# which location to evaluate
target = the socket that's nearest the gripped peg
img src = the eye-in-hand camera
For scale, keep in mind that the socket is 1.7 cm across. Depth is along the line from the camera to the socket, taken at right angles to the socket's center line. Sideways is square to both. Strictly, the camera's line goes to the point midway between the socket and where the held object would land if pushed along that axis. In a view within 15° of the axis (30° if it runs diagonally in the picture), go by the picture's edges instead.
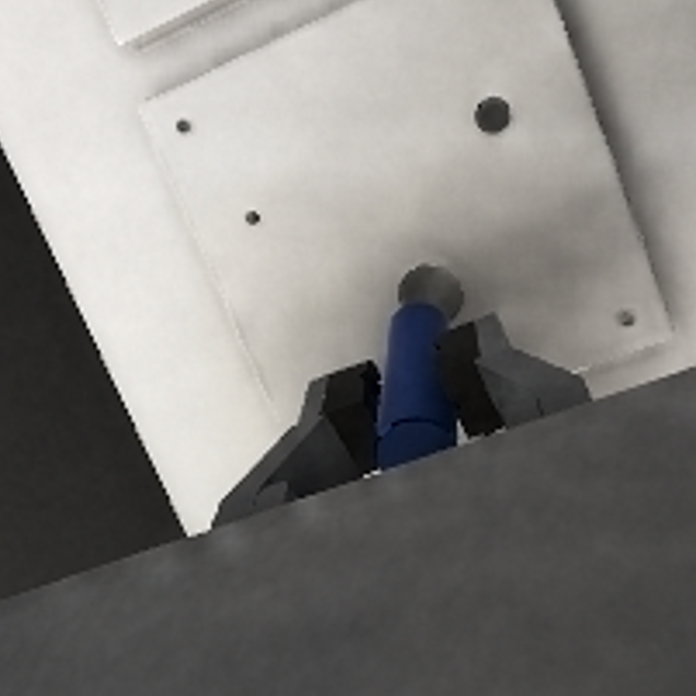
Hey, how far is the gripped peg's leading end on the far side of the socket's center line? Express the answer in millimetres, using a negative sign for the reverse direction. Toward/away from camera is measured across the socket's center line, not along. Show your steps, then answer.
Leading end at (419, 329), socket at (430, 296)
Gap along the axis ≈ 2.7 mm
Pushed straight in, it lands at (420, 326)
Its miss has a component of 31.2 px away from the camera
Scale that way ≈ 3.61 px/mm
Offset = 31.2 / 3.61 = 8.6 mm
Answer: 8.6
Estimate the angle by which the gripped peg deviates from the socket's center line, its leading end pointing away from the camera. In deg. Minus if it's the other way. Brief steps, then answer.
Leading end at (419, 329)
30 mm back along its center line: (417, 395)
If it were straight, that would be at (402, 366)
The difference has a component of 21.2 px away from the camera
At about 4.4 px/mm, that's 21.2 / 4.4 = 4.8 mm
Its tail end leans asin(4.8 / 30) = 9° that way, so its leading end points towards the camera
Answer: -9
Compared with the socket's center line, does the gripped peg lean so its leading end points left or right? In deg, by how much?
11° left
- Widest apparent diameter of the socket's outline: 65 px
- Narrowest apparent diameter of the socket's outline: 62 px
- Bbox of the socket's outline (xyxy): [399, 265, 462, 327]
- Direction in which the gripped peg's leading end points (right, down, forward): [0.01, -0.37, 0.93]
